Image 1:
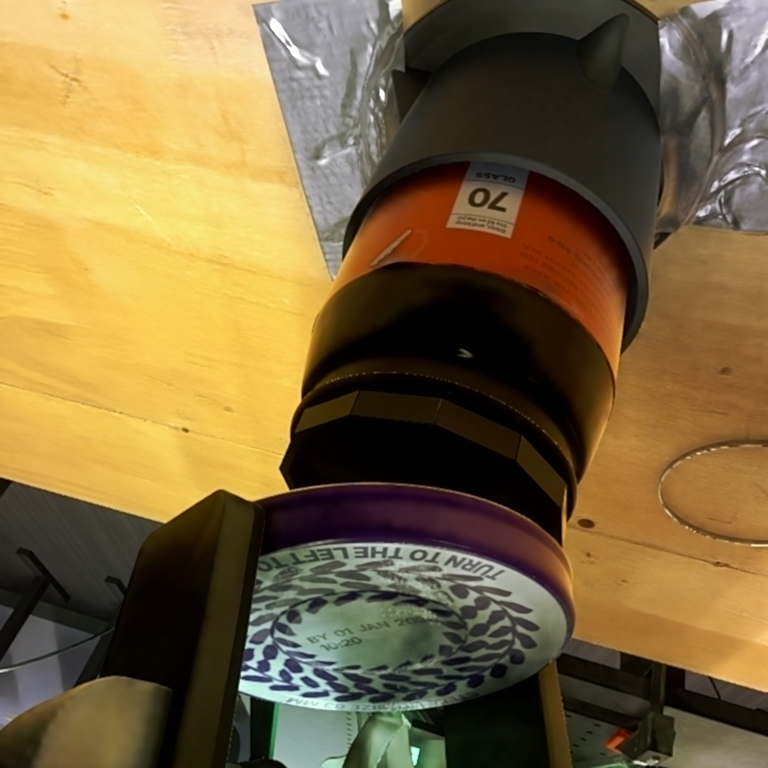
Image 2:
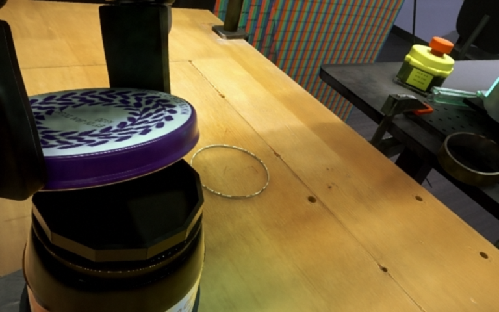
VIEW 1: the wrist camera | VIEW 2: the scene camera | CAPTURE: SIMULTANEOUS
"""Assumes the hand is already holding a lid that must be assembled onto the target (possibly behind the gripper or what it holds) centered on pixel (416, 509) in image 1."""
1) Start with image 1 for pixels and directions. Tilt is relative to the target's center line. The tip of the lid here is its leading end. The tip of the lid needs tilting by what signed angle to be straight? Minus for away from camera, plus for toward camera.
+5°
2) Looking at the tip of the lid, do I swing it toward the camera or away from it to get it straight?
Toward
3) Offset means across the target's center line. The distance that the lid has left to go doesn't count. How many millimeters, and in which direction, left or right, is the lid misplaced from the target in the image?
3.5 mm, left
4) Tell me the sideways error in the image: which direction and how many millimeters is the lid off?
Left, 3.5 mm
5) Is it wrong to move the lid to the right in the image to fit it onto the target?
No
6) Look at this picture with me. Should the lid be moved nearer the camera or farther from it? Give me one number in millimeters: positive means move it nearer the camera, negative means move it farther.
-11.6 mm
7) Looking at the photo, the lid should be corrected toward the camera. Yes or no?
No
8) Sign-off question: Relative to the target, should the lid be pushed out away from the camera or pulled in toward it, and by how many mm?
Out away from the camera, 11.6 mm
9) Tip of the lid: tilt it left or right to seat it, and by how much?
Right by 17°
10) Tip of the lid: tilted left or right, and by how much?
Left by 17°
